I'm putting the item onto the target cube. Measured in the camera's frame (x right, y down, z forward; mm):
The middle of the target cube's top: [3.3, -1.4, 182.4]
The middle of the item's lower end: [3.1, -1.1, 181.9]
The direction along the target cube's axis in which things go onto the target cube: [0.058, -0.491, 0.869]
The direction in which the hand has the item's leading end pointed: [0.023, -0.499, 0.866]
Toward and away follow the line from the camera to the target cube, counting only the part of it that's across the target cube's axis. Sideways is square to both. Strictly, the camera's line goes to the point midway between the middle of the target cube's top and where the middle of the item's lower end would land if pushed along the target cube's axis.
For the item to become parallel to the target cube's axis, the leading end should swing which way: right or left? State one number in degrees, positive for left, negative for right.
-2
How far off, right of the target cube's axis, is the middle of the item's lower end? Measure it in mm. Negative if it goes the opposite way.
-0.1
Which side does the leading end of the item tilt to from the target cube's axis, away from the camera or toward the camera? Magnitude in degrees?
0 deg
